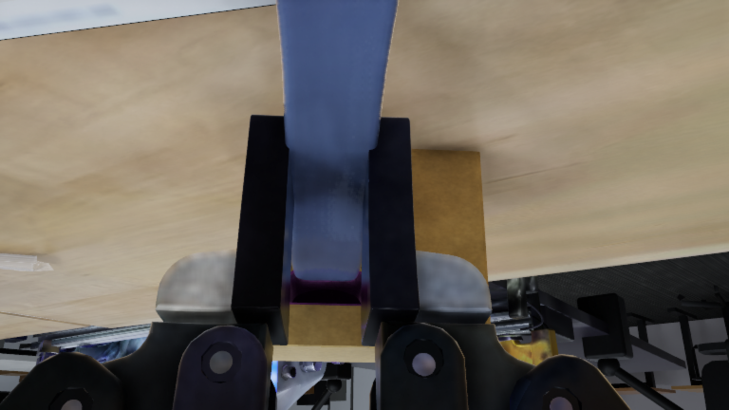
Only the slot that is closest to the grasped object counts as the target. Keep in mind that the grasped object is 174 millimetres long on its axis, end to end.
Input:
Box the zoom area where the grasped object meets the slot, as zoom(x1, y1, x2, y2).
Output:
zoom(210, 120, 410, 320)
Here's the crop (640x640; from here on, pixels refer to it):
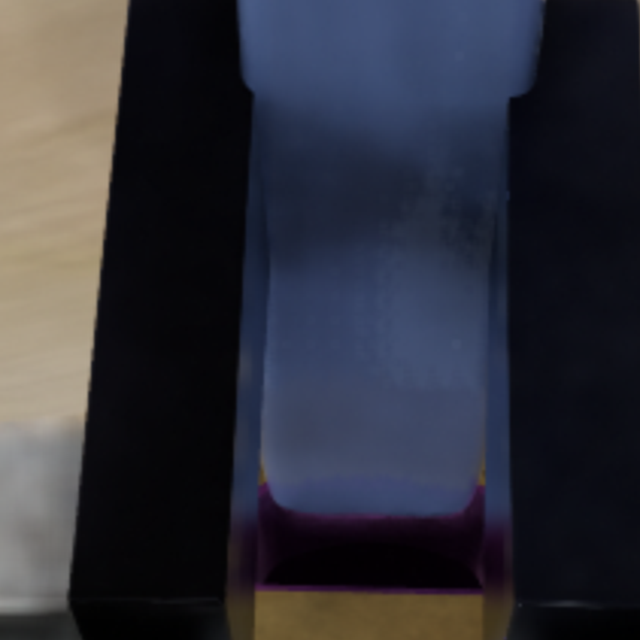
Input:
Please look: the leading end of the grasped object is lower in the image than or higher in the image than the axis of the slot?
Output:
higher
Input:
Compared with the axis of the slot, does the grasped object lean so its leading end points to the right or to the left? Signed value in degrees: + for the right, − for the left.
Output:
0
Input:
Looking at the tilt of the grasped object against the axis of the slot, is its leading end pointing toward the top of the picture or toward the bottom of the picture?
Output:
down
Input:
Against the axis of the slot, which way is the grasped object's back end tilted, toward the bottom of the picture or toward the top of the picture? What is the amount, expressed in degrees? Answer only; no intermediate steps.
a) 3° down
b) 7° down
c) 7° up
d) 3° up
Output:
c
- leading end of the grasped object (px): (371, 503)
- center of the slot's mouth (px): (375, 527)
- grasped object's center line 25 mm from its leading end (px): (375, 388)
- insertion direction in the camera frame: [-0.07, 0.35, 0.94]
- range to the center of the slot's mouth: 16.9 cm
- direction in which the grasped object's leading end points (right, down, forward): [-0.07, 0.46, 0.88]
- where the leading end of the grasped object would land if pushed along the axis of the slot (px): (371, 510)
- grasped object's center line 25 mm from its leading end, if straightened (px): (373, 426)
